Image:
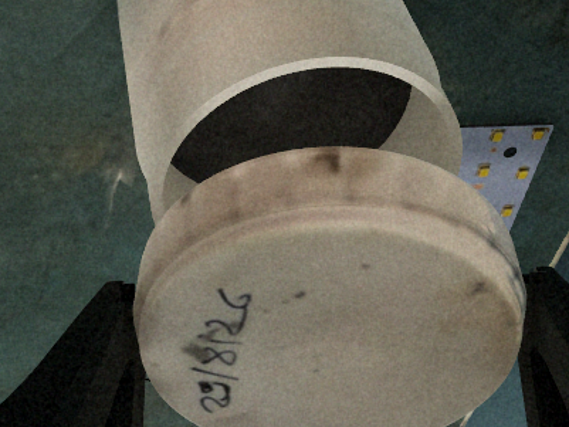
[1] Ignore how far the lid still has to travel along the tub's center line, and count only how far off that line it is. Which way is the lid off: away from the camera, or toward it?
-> away
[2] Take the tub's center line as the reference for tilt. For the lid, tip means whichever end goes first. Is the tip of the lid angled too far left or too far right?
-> Too far right
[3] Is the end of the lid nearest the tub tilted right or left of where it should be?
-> right
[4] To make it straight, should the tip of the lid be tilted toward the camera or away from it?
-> The tip should be tilted 3° toward the camera.
